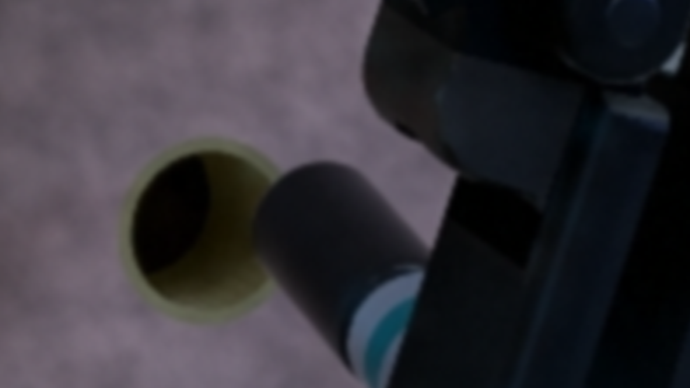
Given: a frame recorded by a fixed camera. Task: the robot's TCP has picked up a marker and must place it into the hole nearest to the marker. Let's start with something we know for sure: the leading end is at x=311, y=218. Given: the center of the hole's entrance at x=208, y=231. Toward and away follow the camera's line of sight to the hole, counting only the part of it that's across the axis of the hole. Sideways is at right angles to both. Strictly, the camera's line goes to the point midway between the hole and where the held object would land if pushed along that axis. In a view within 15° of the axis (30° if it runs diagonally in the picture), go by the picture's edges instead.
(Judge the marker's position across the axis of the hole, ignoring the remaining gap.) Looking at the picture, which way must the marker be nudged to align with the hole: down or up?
Down
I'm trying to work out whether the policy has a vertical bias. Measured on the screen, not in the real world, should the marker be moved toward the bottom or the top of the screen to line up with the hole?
Bottom
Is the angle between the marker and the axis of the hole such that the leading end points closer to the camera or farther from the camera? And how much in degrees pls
9° closer
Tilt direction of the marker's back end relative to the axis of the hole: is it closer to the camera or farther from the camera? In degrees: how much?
9° farther
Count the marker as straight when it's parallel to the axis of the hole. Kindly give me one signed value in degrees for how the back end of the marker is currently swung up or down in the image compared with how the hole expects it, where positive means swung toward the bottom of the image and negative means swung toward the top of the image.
+13°
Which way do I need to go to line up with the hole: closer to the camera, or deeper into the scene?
Closer to the camera.
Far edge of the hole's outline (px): x=278, y=261
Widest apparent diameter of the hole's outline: 161 px
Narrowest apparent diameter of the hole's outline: 152 px
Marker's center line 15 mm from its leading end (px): x=369, y=285
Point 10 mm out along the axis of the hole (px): x=241, y=245
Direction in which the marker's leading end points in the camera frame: [-0.38, -0.43, 0.82]
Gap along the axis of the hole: 22 mm
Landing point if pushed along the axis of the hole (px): x=235, y=186
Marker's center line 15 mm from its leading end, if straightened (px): x=365, y=240
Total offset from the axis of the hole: 5 mm
